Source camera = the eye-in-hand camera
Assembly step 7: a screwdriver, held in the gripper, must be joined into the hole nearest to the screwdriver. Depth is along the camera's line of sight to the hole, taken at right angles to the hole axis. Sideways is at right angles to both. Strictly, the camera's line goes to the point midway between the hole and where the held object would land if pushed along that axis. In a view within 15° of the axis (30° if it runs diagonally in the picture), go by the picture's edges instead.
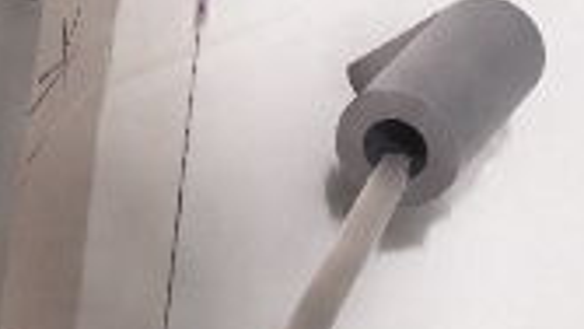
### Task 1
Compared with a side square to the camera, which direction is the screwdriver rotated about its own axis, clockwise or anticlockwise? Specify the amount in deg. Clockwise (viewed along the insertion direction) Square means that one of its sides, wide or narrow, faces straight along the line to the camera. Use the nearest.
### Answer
Can't tell exactly from this view: probably between 9 degrees anticlockwise and 37 degrees anticlockwise. A closer look or another angle would help.

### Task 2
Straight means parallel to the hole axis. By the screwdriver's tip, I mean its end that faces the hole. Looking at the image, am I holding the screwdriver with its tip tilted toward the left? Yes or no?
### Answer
Yes

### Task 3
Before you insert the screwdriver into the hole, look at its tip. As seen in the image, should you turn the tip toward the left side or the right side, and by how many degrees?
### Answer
The right side, 6 degrees

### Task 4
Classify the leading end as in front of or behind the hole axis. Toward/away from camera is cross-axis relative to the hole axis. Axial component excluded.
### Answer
in front

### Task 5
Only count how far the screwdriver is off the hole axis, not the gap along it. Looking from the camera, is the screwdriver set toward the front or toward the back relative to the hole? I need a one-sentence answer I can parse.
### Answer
It is set toward the front.

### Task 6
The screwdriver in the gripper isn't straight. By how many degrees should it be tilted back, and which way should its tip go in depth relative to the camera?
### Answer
8°, tip toward the camera

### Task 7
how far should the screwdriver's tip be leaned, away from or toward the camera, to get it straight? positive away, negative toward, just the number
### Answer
-8°

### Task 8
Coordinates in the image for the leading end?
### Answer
(402, 155)

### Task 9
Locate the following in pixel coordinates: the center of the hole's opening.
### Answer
(395, 150)

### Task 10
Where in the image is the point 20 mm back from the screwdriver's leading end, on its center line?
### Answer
(368, 217)

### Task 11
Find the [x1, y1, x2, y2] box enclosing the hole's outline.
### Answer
[363, 118, 428, 180]

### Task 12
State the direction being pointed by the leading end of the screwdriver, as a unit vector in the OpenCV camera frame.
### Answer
[0.43, -0.50, 0.75]

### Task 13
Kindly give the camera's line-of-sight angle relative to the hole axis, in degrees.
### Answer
34

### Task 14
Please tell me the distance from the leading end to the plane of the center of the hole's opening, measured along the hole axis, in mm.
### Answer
3.0

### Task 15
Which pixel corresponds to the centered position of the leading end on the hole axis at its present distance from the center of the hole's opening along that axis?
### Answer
(386, 159)

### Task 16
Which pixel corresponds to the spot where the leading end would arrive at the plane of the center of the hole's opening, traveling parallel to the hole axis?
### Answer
(410, 146)
